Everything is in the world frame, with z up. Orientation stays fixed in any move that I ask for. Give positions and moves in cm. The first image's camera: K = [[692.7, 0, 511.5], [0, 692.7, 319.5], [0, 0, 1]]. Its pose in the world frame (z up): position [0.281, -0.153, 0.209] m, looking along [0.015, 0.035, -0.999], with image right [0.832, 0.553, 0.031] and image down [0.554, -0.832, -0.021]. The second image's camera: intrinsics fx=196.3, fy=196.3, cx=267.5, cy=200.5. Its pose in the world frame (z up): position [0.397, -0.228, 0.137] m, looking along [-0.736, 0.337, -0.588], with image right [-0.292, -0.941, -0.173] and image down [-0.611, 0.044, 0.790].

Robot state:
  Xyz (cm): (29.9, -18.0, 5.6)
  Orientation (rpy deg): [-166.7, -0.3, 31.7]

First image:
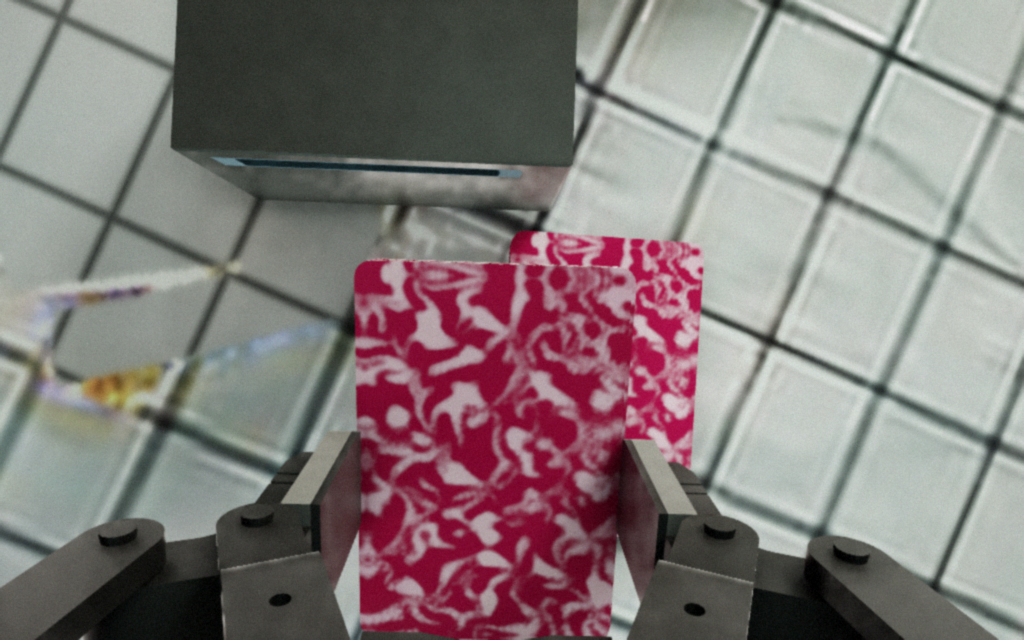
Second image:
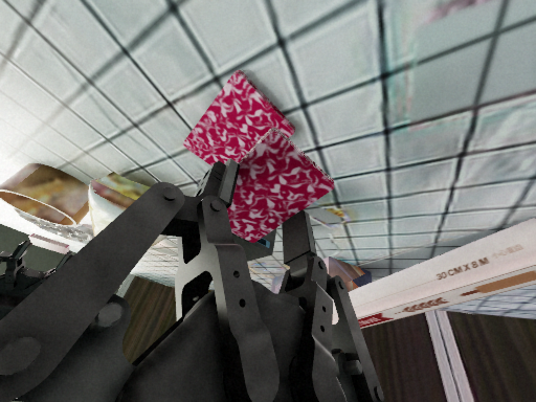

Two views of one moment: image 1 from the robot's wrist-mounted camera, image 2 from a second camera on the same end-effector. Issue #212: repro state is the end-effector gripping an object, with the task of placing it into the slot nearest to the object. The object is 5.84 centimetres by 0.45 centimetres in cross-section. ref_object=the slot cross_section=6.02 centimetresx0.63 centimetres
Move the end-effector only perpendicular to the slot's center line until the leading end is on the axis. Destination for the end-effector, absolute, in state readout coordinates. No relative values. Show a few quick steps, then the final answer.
Now at (29.9, -18.0, 5.6)
Move by (-2.6, -1.6, -1.7)
x: 29.9 - 2.6 = 27.3
y: -18.0 - 1.6 = -19.6
z: 5.6 - 1.7 = 3.9
Answer: (27.3, -19.6, 3.9)
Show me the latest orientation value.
[-166.7, -0.3, 31.7]
